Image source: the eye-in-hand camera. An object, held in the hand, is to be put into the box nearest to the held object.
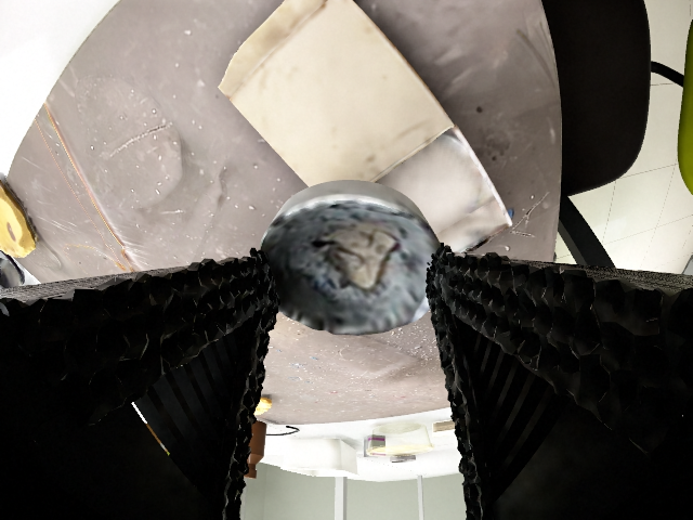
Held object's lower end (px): [353, 248]
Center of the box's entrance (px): [430, 215]
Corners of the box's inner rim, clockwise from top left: [333, 208], [451, 127], [511, 224], [412, 277]
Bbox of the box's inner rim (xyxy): [333, 127, 511, 277]
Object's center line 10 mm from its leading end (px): [353, 271]
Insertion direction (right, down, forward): [0.01, -0.73, 0.68]
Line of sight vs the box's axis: 41°
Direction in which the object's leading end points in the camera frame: [0.02, -0.65, 0.76]
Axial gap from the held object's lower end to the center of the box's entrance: 24.3 mm
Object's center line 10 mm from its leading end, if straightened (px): [354, 274]
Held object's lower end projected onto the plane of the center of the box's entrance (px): [353, 199]
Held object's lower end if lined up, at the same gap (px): [443, 263]

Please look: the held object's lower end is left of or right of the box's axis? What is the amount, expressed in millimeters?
Left, 26.7 mm

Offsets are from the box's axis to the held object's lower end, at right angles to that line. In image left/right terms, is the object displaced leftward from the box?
Yes

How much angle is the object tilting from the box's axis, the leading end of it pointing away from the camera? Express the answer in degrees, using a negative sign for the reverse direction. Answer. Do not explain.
6

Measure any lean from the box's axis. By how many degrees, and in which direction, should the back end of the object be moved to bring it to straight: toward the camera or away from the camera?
6°, away from the camera

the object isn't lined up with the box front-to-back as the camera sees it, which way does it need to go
back, away from the camera
